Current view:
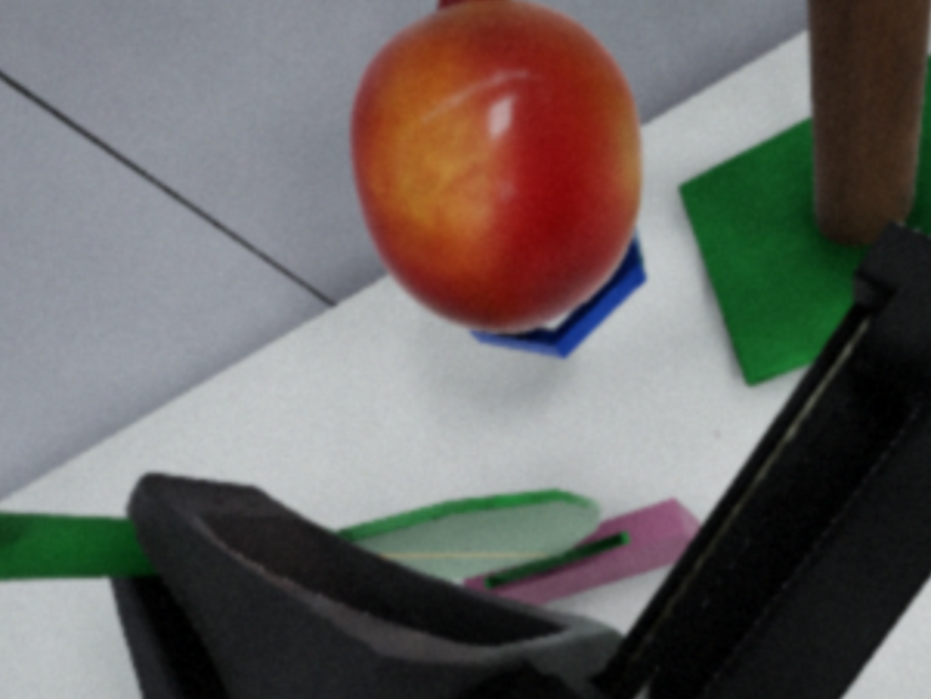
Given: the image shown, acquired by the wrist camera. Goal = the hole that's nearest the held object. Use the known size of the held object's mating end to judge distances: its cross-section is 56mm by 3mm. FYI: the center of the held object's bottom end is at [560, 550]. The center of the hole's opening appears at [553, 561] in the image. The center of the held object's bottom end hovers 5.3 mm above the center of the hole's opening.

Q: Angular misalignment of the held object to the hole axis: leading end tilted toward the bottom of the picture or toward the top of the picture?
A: Up

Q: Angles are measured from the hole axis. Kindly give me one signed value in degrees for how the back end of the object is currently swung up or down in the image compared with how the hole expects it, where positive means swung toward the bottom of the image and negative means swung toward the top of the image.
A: +9°

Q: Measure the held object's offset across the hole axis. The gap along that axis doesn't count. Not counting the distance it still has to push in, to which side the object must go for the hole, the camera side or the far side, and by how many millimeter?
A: To the far side, 4.0 mm.

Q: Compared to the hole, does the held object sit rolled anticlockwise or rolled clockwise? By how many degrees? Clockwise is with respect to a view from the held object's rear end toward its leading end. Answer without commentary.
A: Anticlockwise, 1°

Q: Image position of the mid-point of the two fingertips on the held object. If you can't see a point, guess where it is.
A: [181, 530]

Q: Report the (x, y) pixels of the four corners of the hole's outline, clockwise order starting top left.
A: [488, 576], [621, 532], [624, 544], [490, 587]

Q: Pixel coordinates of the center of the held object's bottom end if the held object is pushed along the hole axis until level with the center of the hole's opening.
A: [566, 553]

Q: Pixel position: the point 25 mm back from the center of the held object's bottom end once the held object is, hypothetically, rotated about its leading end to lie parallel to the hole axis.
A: [529, 538]
